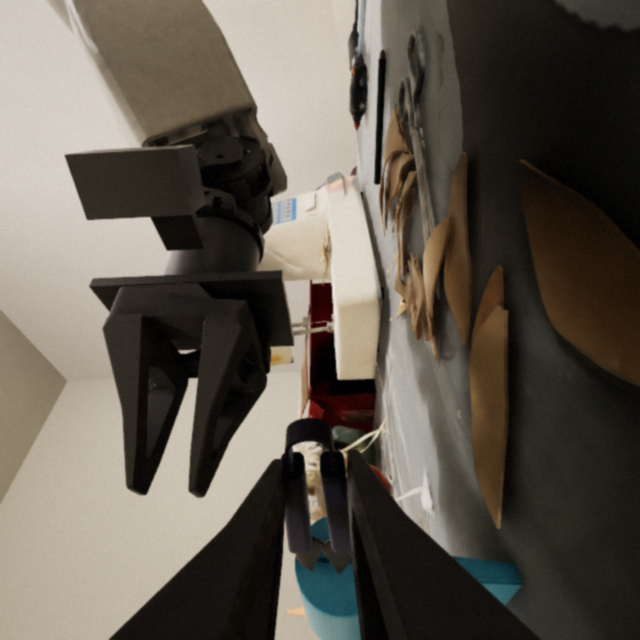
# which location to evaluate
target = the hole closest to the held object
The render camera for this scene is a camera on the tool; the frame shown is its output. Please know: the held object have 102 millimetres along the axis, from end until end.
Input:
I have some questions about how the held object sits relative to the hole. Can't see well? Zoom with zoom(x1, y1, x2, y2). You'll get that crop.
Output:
zoom(240, 470, 410, 640)
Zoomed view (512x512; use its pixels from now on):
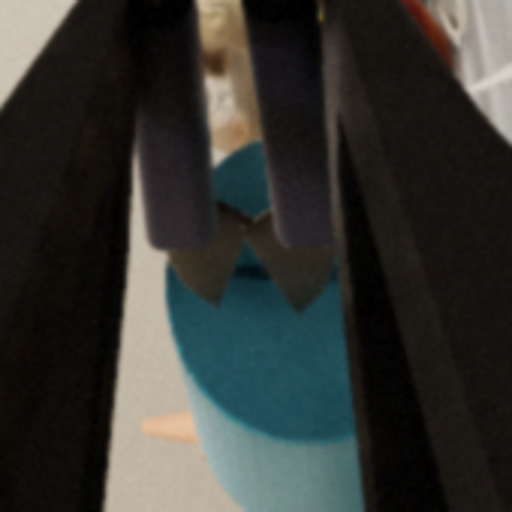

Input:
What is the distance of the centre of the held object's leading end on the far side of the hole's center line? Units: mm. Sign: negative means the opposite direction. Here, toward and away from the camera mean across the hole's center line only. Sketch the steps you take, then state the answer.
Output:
Leading end at [257, 311], hole at [302, 272]
Gap along the axis ≈ 3.0 mm
Pushed straight in, it lands at [258, 319]
Its miss has a component of 43.1 px closer to the camera
Scale that way ≈ 7.98 px/mm
Offset = 43.1 / 7.98 = 5.4 mm
=> -5.4

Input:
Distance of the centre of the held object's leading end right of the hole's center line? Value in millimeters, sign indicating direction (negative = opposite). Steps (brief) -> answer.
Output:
Leading end at [257, 311], hole at [302, 272]
Gap along the axis ≈ 3.0 mm
Pushed straight in, it lands at [258, 319]
Its miss has a component of 47.4 px left
Scale that way ≈ 6.97 px/mm
Offset = 47.4 / 6.97 = 6.8 mm
=> -6.8

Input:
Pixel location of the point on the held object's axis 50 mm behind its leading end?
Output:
[238, 154]

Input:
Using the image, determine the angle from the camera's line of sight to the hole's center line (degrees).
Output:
19°

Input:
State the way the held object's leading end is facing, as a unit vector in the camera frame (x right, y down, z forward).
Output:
[0.05, 0.78, 0.62]

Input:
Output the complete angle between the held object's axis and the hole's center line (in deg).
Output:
0°
